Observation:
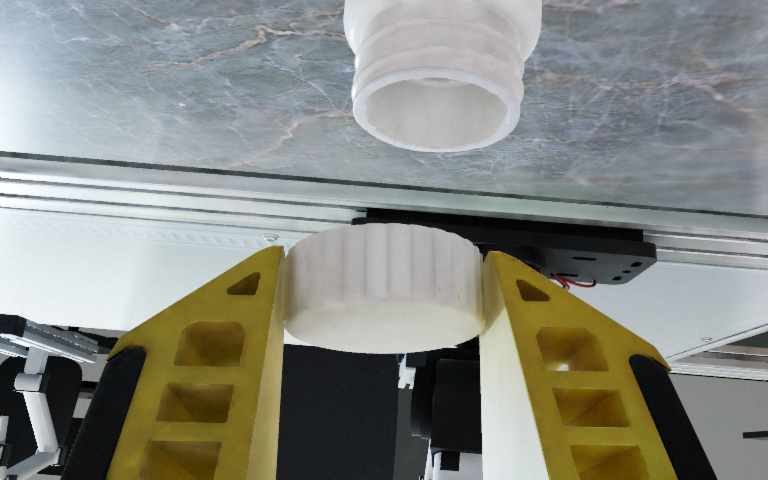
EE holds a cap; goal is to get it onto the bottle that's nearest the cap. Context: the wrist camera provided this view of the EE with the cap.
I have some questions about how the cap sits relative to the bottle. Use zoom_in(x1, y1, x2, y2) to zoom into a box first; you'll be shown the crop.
zoom_in(140, 0, 580, 440)
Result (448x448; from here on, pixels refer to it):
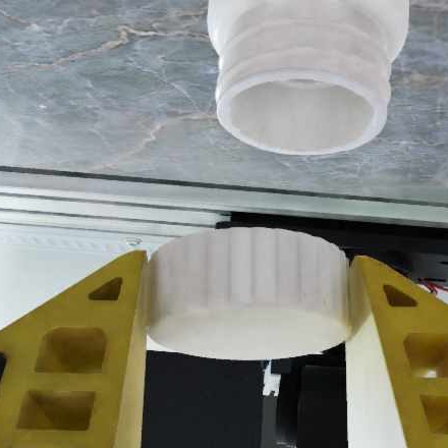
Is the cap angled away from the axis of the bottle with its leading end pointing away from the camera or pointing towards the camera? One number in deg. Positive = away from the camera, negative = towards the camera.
+5.1
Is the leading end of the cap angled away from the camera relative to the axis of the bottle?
Yes
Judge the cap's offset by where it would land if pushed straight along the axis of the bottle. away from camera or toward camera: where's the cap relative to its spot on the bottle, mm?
away from camera, 9.0 mm
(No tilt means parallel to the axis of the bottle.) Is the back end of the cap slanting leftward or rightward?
It slants rightward.
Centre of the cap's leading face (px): (248, 268)
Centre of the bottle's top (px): (300, 119)
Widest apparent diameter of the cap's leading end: 200 px
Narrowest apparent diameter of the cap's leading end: 73 px
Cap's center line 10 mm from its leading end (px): (248, 313)
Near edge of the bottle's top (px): (307, 72)
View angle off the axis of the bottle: 61.6°
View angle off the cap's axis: 68.9°
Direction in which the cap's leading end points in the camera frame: [0.00, -0.92, 0.39]
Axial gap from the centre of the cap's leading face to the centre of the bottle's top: 30.7 mm
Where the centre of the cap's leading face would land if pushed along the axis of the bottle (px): (259, 136)
